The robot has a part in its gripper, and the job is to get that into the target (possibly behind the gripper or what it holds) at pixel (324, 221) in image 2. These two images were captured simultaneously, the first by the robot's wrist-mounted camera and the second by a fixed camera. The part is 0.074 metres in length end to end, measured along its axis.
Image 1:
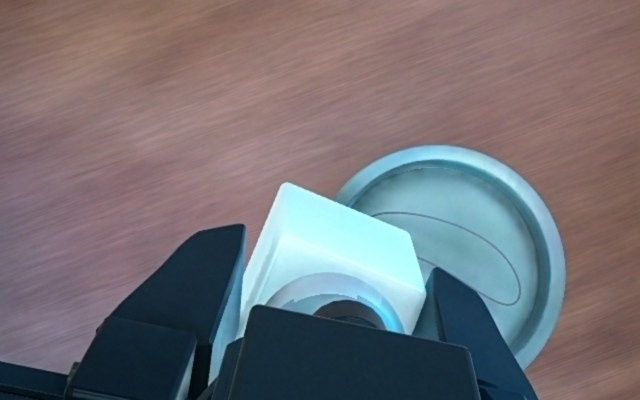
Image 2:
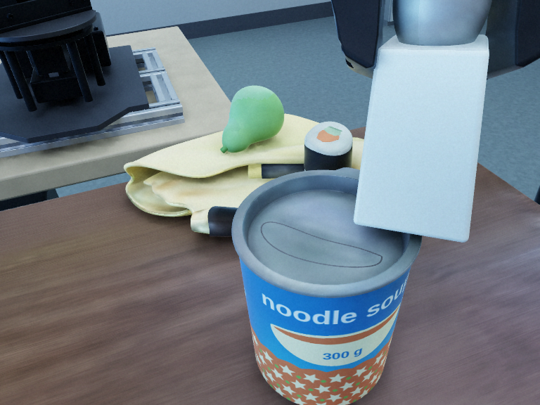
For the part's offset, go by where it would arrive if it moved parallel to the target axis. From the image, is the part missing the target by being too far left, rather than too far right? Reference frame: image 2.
No
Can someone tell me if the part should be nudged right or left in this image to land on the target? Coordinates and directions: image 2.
It should be nudged left.
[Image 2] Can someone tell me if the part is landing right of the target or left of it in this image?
It's landing right of it.
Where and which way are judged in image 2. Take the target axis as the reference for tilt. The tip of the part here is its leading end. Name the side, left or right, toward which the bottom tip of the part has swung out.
right
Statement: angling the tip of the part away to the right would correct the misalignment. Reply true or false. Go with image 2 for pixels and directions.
false
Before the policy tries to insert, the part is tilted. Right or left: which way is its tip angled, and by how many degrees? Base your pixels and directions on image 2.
Right, 2 degrees
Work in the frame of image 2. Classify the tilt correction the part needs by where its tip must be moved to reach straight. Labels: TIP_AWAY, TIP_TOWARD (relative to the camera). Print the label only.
TIP_AWAY
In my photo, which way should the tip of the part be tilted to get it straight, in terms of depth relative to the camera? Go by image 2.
Away from the camera
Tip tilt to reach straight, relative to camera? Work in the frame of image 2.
10° away from the camera.
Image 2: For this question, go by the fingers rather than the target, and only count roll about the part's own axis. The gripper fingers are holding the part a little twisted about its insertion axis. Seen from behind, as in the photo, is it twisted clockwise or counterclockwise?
Clockwise
